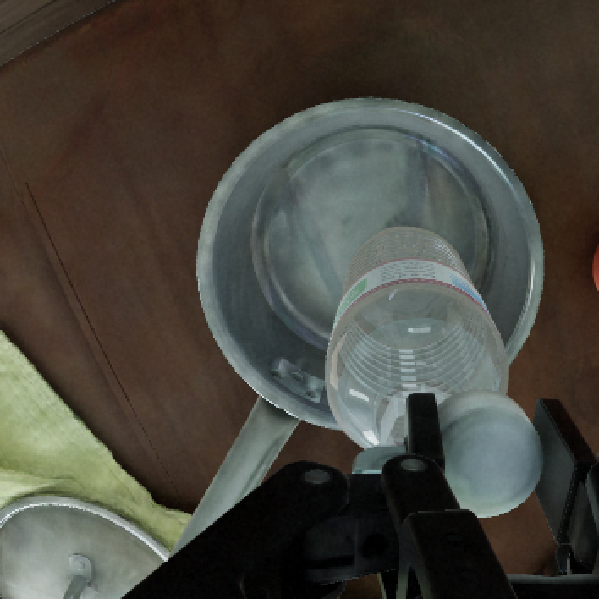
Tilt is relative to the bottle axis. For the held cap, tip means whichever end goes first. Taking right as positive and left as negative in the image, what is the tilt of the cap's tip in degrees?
-3°
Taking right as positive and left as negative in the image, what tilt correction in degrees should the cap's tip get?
3°
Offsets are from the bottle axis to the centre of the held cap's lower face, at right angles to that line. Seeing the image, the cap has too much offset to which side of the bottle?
The right
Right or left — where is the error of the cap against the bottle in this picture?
Right
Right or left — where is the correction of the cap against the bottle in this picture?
Left
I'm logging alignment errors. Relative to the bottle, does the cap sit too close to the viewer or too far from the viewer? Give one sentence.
It sits too close to the viewer.
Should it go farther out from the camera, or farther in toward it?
Farther out from the camera, 2 mm.
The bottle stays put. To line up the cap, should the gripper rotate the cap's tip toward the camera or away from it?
Rotate the tip 7° toward the camera.
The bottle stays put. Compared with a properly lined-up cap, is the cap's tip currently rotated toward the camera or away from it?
The tip is rotated 7° away from the camera.
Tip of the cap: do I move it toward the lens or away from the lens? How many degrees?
Toward the lens, 7°
